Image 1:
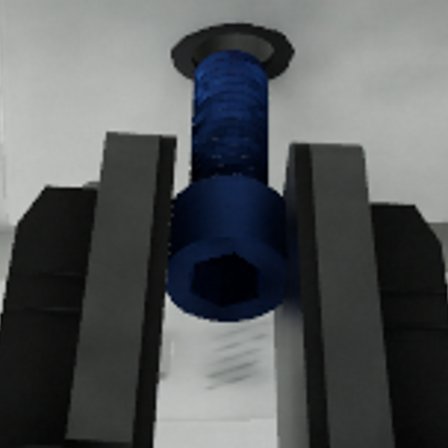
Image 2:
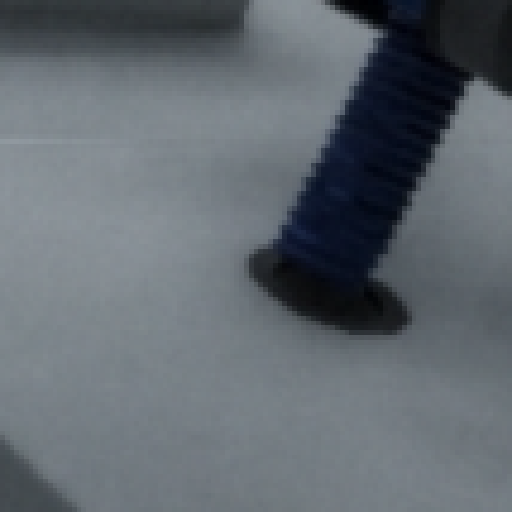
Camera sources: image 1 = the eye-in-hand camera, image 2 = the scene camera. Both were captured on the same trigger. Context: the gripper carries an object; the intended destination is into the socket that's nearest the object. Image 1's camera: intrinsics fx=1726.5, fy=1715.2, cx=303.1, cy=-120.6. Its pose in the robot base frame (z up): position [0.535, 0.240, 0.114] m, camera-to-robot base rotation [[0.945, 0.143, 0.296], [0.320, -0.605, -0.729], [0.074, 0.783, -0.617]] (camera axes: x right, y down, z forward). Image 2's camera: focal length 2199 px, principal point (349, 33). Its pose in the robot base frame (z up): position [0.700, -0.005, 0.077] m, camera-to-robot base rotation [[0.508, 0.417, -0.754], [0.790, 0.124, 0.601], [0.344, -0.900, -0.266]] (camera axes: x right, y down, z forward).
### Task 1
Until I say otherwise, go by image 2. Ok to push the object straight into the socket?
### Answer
Not yet. Tilt the object's rear end 5° to the left and 15° toward the viewer, pivoting on its leading end. Move the object 1 mm to the right and 1 mm away from the viewer. Then slide it straight in.
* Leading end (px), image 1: (231, 77)
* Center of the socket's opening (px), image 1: (233, 56)
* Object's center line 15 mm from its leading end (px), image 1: (229, 181)
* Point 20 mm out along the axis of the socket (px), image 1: (243, 227)
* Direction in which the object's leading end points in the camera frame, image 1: [-0.02, -0.59, 0.80]
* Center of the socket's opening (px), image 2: (328, 289)
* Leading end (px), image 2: (317, 271)
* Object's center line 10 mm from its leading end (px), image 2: (378, 149)
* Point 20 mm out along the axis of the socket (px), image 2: (424, 45)
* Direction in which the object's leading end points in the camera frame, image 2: [-0.45, 0.89, 0.02]
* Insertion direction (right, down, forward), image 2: [-0.34, 0.90, 0.27]
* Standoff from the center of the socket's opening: 1 mm
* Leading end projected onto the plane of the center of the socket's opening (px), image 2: (310, 289)
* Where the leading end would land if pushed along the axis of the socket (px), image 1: (230, 65)
